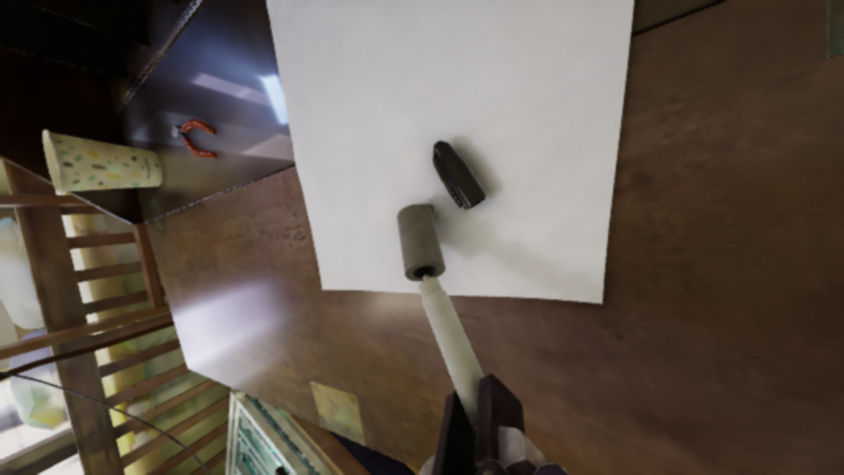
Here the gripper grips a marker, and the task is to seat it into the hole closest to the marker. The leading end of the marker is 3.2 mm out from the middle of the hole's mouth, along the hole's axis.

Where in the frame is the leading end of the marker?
[425, 275]
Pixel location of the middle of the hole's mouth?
[425, 272]
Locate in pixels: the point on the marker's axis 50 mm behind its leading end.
[457, 353]
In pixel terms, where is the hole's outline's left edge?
[413, 274]
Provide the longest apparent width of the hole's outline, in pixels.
25 px
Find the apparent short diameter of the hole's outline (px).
12 px
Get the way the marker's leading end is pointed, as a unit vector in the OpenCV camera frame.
[-0.34, -0.75, 0.57]
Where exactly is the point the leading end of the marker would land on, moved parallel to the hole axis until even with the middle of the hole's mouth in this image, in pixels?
[424, 270]
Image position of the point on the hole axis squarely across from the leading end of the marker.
[426, 276]
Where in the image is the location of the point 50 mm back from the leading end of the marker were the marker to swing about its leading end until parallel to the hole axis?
[441, 358]
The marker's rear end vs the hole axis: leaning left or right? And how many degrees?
Right, 11 deg
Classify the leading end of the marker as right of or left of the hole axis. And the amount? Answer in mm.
Left, 1 mm
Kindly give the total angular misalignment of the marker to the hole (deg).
11 deg
